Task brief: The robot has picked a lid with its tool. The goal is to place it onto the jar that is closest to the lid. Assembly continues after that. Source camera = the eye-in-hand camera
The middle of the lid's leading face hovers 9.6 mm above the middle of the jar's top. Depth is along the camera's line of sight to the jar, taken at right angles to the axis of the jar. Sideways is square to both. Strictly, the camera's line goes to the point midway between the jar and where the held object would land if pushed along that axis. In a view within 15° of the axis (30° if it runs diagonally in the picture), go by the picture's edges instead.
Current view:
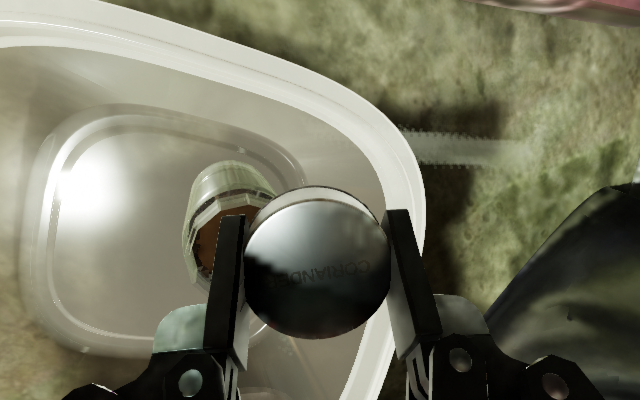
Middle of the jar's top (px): (245, 256)
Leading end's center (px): (314, 253)
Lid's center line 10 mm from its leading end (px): (316, 266)
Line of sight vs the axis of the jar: 23 degrees
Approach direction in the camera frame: [-0.29, -0.24, 0.93]
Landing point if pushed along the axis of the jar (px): (306, 242)
